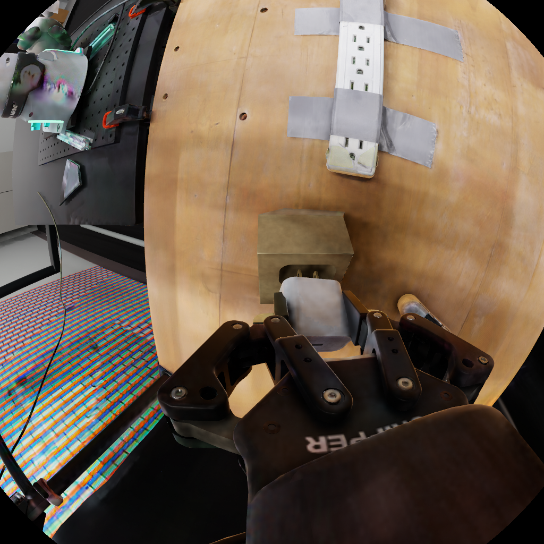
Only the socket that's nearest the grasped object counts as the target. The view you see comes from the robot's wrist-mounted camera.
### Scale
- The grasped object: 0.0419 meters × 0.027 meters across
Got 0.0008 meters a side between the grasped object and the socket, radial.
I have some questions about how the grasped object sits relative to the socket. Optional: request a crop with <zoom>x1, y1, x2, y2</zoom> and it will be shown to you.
<zoom>210, 230, 350, 370</zoom>
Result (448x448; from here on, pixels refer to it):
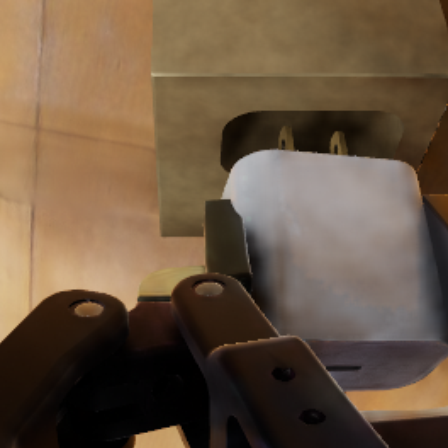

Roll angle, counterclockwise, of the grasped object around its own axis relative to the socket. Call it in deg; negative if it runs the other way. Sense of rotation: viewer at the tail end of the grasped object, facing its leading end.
-9.3

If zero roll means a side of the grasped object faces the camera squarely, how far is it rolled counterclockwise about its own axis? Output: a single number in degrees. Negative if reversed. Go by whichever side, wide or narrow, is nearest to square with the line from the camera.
-21.9

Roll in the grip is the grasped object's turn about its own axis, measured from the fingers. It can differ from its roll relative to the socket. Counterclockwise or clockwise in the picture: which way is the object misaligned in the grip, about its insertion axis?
clockwise

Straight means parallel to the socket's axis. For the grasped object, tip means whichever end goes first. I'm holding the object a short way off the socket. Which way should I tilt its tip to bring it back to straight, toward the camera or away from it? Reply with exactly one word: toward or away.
toward

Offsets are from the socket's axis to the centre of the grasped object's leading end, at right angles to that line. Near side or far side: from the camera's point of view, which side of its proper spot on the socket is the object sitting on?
Near side

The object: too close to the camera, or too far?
Too close

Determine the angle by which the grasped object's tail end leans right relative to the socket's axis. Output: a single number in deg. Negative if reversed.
1.1

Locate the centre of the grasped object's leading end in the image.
(310, 133)

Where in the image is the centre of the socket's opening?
(311, 146)

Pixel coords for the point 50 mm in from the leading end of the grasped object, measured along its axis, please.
(337, 332)

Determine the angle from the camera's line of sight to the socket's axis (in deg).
56.5 deg

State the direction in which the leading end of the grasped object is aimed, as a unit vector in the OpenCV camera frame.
[-0.02, -0.78, 0.62]

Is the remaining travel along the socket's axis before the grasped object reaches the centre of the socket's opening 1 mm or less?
Yes

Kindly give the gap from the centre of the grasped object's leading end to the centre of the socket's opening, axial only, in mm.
0 mm

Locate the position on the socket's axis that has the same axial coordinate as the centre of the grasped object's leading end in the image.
(311, 148)
